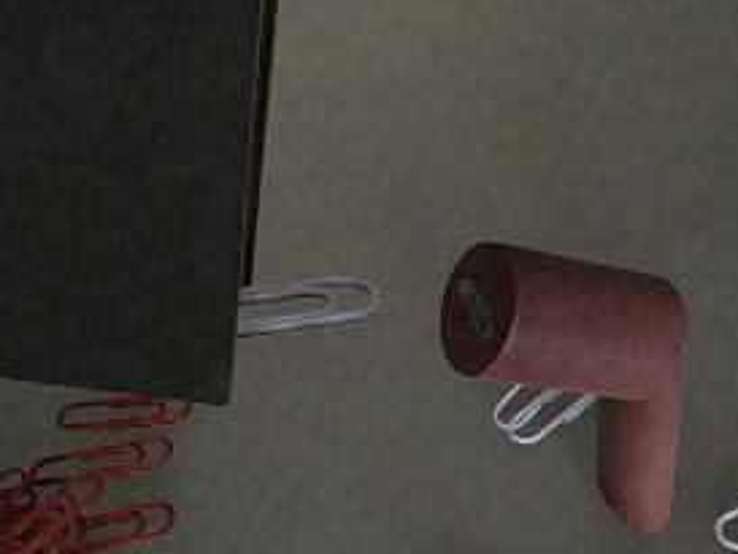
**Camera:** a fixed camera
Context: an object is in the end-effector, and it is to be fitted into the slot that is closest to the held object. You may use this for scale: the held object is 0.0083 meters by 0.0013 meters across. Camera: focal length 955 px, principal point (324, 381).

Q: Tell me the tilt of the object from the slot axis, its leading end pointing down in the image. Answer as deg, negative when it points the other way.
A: -17

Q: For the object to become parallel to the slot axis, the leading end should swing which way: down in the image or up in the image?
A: Down

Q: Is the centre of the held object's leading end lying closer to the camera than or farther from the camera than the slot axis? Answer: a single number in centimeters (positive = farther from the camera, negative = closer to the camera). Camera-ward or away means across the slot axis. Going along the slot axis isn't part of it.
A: 0.0

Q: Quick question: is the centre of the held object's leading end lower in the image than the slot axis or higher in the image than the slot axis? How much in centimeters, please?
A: 0.0 cm

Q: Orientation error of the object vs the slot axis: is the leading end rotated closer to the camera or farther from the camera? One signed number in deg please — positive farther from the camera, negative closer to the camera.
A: -3
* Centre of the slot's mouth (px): (475, 308)
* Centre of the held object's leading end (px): (379, 292)
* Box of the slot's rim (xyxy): [462, 283, 490, 335]
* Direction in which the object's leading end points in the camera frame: [0.93, -0.17, 0.32]
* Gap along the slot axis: 1.4 cm
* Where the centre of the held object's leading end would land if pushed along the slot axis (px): (476, 309)
